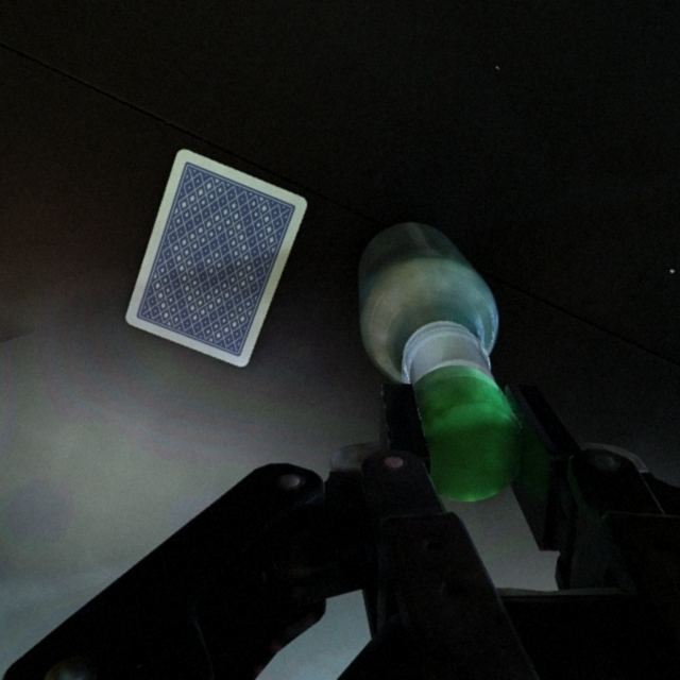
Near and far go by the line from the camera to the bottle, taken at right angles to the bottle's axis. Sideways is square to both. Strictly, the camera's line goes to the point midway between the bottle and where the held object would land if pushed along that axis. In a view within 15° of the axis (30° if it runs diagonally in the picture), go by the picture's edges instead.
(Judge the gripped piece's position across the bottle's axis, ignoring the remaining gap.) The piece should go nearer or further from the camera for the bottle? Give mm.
Nearer, 2 mm.
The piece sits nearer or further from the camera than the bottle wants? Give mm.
Further, 2 mm.
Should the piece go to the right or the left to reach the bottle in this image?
The right
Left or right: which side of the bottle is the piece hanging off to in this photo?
left
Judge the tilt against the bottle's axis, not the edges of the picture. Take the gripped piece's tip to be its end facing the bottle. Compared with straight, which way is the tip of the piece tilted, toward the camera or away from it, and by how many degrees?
Toward the camera, 2.7°
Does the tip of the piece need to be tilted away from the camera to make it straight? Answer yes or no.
yes
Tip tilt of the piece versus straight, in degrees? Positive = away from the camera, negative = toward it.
-2.7°
